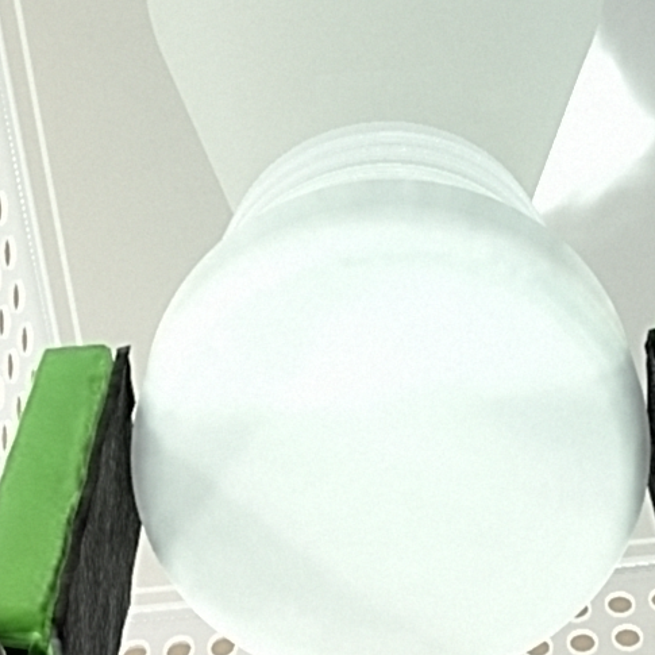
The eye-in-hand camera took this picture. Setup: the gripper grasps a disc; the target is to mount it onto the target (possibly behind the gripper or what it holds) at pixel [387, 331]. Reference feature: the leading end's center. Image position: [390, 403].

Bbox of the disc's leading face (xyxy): [145, 174, 632, 613]
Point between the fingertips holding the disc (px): [389, 393]
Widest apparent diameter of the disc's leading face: 487 px
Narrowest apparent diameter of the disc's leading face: 435 px
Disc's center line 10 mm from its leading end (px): [392, 452]
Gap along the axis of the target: 26.6 mm
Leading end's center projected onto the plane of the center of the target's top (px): [387, 284]
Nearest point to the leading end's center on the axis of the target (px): [391, 456]

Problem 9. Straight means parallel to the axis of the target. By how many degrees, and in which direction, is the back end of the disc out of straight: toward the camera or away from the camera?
4°, toward the camera

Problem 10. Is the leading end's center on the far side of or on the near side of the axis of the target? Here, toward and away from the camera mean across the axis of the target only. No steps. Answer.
Near side

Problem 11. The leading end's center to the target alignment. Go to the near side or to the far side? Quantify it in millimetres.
6.7 mm to the far side
